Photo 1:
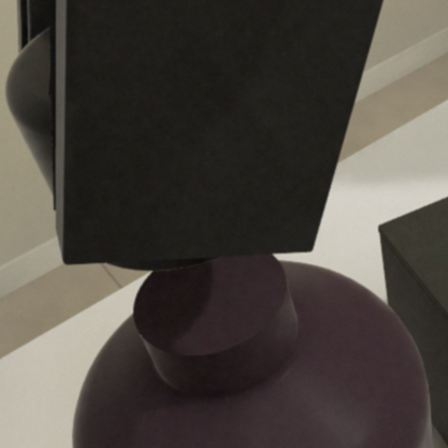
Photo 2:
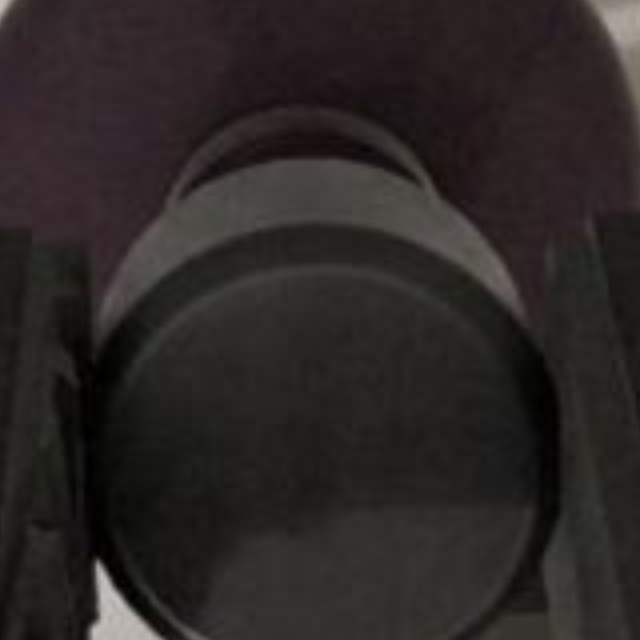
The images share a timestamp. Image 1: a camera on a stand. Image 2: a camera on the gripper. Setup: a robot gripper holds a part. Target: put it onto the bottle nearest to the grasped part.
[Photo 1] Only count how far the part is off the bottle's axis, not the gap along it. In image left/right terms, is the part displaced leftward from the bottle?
No
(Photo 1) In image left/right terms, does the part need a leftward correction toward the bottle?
Yes
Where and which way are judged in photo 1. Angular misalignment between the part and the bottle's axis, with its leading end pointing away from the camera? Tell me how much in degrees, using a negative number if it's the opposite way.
-0.2
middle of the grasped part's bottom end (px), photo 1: [185, 190]
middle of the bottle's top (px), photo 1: [209, 293]
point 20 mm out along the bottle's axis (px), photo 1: [174, 201]
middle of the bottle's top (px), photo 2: [305, 276]
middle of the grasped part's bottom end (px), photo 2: [311, 370]
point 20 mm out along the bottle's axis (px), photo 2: [310, 342]
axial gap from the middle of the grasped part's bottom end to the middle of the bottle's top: 21.1 mm
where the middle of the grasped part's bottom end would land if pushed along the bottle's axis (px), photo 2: [305, 299]
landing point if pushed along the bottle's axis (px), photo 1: [220, 289]
